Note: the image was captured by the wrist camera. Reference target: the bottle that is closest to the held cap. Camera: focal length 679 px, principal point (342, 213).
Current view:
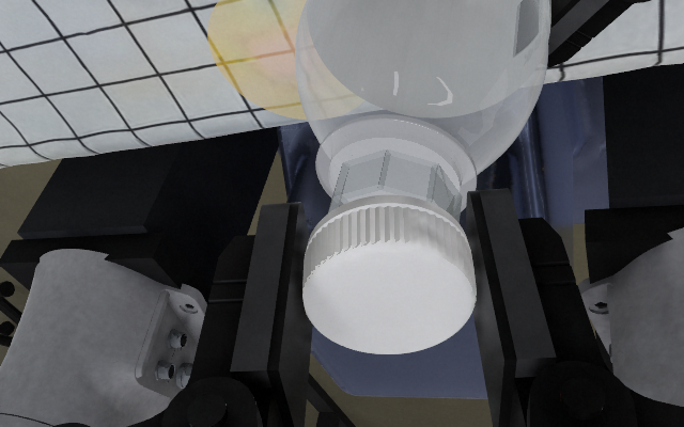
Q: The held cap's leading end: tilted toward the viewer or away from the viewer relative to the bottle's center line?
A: away
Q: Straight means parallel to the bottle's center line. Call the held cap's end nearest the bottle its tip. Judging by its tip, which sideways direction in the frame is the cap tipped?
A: Left
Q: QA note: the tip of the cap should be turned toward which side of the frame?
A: Right
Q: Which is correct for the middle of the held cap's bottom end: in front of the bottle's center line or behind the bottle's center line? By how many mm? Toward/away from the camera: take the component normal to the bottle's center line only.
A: behind, 2.7 mm
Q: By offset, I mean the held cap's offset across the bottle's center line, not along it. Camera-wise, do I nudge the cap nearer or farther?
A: nearer
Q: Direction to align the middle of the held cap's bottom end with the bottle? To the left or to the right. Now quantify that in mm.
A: left, 0.4 mm
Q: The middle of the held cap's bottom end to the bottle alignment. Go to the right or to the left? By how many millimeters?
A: left, 0.4 mm
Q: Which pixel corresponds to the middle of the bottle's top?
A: (389, 228)
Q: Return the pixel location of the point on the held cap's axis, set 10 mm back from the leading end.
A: (388, 297)
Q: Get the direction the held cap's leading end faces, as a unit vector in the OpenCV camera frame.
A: [0.02, -0.68, 0.73]
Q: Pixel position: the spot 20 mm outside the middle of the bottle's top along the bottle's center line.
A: (370, 325)
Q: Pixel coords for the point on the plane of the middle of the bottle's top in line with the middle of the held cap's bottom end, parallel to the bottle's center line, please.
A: (390, 237)
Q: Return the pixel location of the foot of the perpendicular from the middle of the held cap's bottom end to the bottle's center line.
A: (386, 245)
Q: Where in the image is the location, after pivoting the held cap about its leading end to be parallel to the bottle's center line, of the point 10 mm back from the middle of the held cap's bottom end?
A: (378, 301)
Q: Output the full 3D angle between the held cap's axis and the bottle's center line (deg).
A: 13°
